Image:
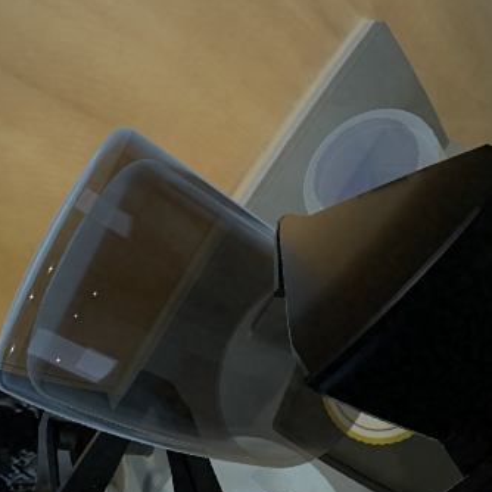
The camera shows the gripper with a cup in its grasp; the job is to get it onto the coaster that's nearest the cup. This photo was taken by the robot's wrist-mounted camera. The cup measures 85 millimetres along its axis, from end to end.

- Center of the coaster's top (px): [378, 376]
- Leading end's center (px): [283, 364]
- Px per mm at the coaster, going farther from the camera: 1.6
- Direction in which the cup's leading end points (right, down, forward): [0.66, 0.48, 0.57]
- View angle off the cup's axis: 44.3°
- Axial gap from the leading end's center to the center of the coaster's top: 92.8 mm
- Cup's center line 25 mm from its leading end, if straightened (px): [230, 355]
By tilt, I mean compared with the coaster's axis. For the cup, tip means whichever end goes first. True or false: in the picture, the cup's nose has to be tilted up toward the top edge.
True
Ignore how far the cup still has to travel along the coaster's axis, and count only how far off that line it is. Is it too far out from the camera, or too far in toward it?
Too far in toward the camera, 4.1 mm.
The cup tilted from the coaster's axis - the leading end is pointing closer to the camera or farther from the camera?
Closer
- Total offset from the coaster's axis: 4.1 mm
